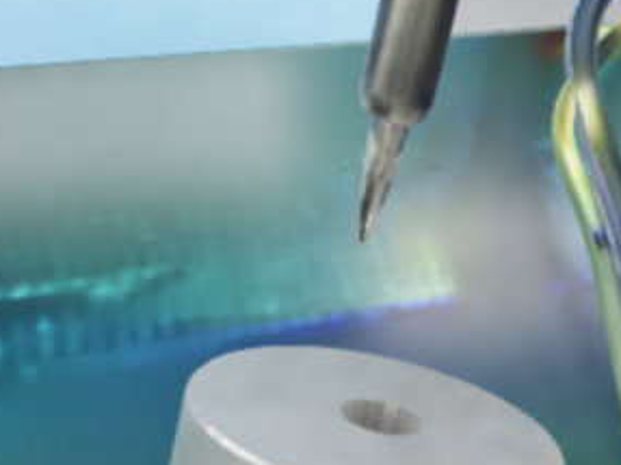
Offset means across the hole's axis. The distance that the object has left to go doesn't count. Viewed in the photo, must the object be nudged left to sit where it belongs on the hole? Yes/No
No

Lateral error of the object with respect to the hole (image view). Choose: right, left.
Left
